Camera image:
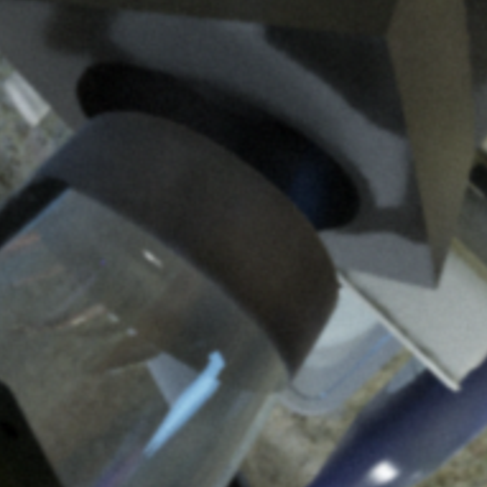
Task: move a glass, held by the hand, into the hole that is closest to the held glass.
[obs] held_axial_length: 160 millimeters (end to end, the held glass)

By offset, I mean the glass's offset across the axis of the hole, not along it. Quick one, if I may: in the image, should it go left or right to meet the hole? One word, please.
left
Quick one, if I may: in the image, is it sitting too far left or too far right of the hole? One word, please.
right
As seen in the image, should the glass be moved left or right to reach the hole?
Left
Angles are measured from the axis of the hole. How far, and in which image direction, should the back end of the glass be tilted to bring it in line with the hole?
12° to the right
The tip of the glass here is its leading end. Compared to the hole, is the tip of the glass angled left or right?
Right.
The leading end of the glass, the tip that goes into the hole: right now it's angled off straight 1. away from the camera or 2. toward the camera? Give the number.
1
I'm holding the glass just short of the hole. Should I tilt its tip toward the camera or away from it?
Toward the camera.
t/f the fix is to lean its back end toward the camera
false
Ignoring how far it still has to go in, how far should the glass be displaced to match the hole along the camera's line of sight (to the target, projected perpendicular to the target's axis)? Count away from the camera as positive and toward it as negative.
+6 mm
